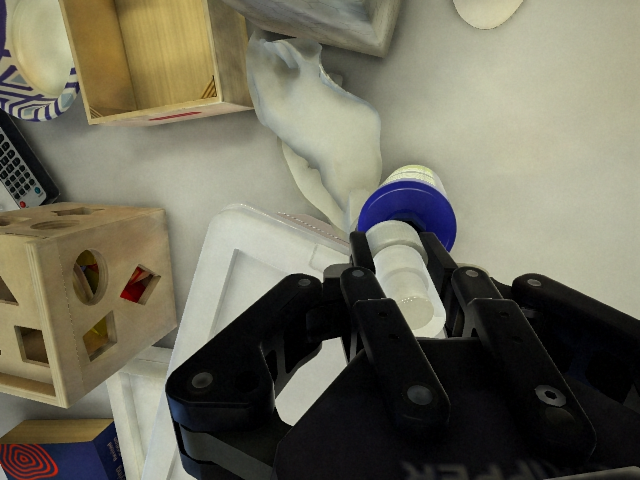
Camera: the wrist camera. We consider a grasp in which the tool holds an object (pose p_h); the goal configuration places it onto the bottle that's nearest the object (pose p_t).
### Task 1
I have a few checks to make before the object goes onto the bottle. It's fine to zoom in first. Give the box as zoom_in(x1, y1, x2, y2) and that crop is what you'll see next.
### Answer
zoom_in(290, 170, 480, 360)
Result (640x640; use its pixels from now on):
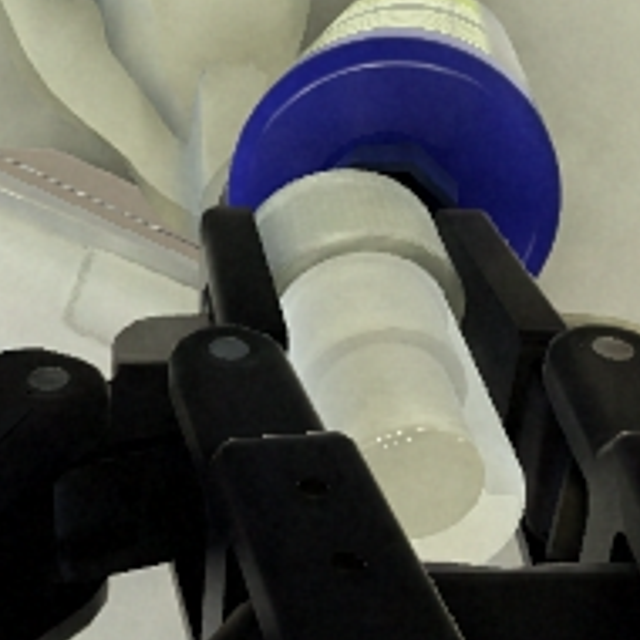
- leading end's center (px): (336, 259)
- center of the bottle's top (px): (381, 234)
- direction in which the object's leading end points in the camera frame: [0.00, -0.49, 0.87]
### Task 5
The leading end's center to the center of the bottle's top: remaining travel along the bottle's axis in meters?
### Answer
Hard to tell from nearly end-on: probably 0.0000 to 0.0150 m. A look from the side would help.
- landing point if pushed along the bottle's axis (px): (339, 248)
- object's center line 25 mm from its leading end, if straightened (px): (318, 316)
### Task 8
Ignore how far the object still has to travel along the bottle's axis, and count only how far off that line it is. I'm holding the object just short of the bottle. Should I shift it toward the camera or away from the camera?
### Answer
I should shift it toward the camera.
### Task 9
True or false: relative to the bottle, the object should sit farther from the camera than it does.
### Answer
False
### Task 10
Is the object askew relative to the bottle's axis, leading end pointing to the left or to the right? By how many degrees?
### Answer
17 degrees left
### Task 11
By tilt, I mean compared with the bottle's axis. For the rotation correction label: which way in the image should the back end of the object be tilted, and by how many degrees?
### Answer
Left, 17°
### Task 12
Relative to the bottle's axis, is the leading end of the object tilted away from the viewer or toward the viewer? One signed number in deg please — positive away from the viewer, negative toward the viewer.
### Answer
-12
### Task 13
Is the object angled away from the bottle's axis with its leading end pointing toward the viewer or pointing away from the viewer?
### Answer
toward
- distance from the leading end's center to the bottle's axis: 0.0063 m
